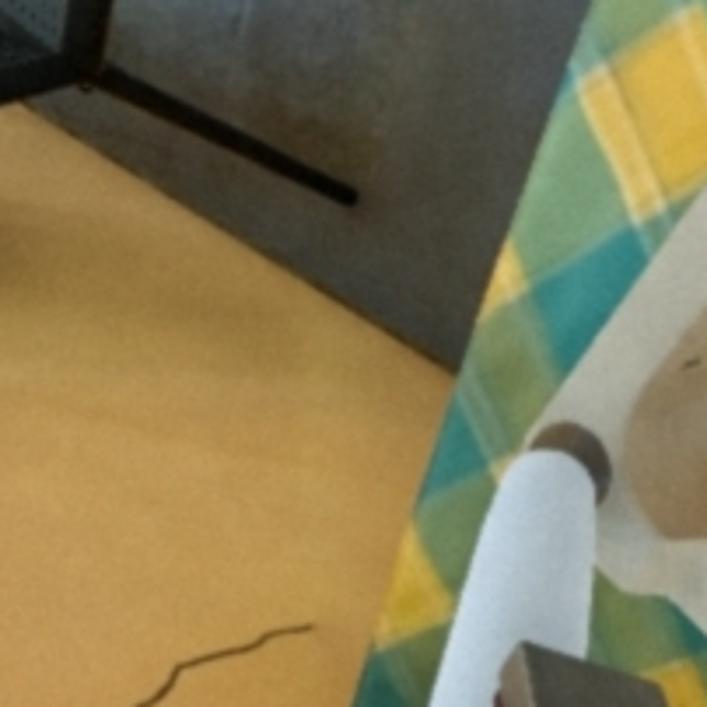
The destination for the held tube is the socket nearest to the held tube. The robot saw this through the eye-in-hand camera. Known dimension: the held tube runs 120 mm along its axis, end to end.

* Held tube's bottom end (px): (548, 491)
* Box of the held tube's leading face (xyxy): [501, 448, 594, 531]
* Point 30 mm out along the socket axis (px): (471, 505)
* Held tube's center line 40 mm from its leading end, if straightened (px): (396, 551)
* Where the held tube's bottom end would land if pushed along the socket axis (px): (570, 482)
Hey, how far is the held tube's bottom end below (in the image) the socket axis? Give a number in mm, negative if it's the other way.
2.1
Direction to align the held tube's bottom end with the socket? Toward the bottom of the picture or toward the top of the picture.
Up
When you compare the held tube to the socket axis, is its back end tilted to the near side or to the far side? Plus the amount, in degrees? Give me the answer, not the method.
Near side, 16°
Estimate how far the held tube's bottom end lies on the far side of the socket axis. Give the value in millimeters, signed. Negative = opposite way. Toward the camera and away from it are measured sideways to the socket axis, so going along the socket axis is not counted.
0.7
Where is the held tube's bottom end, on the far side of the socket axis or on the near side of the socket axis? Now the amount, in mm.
Far side, 0.7 mm
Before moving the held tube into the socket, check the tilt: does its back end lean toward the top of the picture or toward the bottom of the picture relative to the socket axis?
Down
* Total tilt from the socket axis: 28°
